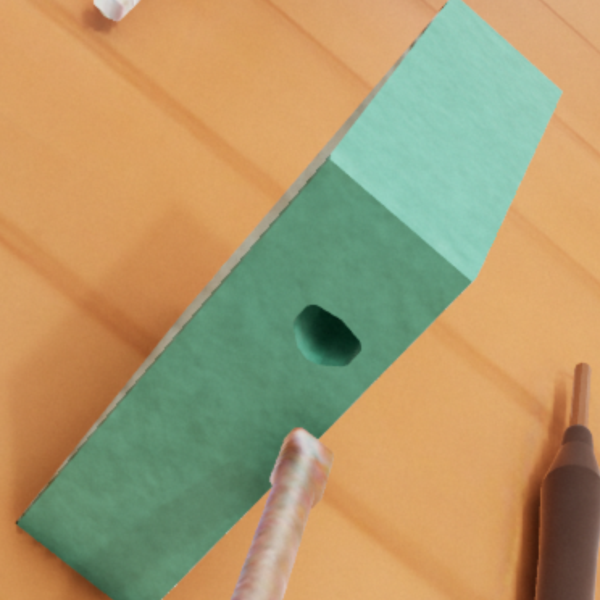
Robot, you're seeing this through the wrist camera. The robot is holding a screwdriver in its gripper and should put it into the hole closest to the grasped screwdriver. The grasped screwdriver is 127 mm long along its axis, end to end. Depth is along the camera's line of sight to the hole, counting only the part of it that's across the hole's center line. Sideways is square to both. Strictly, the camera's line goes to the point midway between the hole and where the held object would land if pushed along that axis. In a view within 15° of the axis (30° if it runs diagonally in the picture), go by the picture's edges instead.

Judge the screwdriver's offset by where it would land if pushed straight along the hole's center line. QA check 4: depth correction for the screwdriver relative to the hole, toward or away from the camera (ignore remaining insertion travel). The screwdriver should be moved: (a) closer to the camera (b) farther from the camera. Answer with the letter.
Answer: a
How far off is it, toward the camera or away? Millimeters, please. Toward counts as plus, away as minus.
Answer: -9 mm
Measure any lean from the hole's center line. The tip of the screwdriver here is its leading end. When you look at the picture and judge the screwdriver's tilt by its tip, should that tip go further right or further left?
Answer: The tip should go further right.
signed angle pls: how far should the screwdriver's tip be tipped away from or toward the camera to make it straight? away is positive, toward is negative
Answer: -8°
